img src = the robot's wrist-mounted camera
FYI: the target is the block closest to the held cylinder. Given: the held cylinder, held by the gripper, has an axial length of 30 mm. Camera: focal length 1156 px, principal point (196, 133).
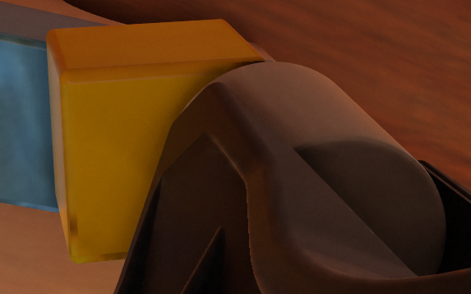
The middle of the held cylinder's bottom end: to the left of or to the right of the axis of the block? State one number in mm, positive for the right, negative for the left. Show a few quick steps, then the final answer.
Leading end at (263, 158), block at (169, 164)
Gap along the axis ≈ 4.3 mm
Pushed straight on, it lands at (256, 148)
Its miss has a component of 87.2 px to the right
Scale that way ≈ 6.81 px/mm
Offset = 87.2 / 6.81 = 12.8 mm
=> 12.8

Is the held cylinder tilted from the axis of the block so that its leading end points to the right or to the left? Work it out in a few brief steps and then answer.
Leading end at (263, 158)
10 mm back along its center line: (283, 185)
If it were straight, that would be at (281, 182)
The difference has a component of 2.1 px to the right
At about 7.28 px/mm, that's 2.1 / 7.28 = 0.3 mm
Its back end leans asin(0.3 / 10) = 2° that way, so its leading end points to the left
=> left

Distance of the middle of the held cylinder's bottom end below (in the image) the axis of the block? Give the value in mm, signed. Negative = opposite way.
-1.6
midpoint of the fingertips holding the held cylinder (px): (295, 138)
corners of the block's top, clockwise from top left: (58, 73), (270, 58), (270, 248), (70, 268)
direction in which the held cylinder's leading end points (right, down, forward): [-0.22, -0.35, 0.91]
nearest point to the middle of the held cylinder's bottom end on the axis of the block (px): (174, 174)
